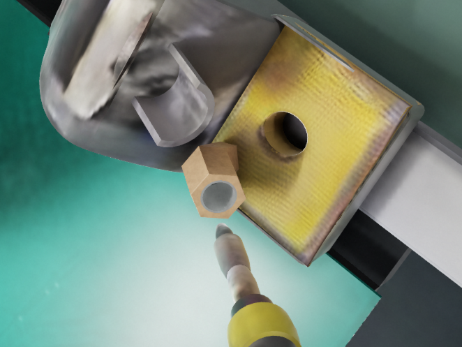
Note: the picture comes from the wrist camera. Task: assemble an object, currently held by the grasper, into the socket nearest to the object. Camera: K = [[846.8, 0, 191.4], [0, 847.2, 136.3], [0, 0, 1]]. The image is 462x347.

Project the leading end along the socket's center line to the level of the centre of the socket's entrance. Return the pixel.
(211, 199)

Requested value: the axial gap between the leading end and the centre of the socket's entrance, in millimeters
19.7 mm

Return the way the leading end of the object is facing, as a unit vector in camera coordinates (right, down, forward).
[-0.13, -0.35, 0.93]

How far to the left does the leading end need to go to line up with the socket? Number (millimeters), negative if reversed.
-3.1

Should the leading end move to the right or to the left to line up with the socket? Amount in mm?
right, 3.1 mm

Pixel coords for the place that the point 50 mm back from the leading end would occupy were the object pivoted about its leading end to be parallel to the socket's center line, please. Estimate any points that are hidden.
(249, 308)

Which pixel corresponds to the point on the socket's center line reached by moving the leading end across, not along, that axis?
(228, 223)

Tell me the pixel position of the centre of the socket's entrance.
(218, 196)

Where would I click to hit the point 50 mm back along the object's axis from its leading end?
(246, 296)

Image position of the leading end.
(220, 225)

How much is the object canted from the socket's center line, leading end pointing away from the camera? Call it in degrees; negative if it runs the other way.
5

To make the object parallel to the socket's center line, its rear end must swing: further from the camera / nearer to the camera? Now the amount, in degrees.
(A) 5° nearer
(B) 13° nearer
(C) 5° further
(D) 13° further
C

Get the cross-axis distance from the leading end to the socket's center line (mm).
3.1 mm
